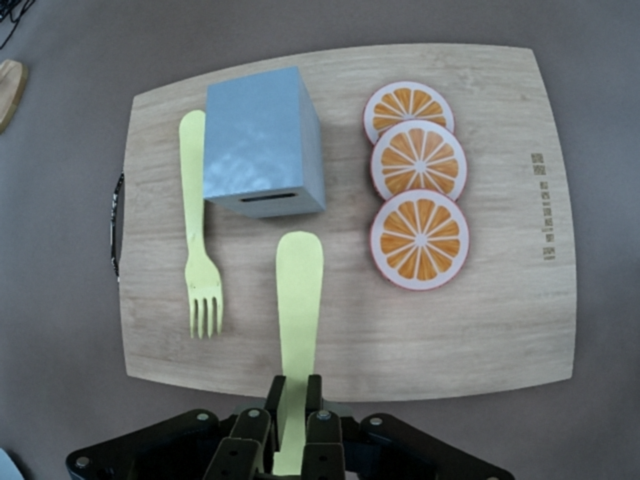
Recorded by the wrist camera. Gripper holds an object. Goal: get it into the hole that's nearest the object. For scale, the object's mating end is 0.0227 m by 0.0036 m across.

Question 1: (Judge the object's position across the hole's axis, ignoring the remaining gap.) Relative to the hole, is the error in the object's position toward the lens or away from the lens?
Away from the lens

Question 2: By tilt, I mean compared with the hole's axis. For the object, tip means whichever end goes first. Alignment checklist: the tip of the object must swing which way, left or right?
left

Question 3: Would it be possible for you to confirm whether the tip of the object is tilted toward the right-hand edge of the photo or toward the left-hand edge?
It is tilted toward the right-hand edge.

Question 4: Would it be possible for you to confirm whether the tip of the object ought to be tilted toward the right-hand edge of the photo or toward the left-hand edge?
It ought to be tilted toward the left-hand edge.

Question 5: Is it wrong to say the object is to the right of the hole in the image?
No
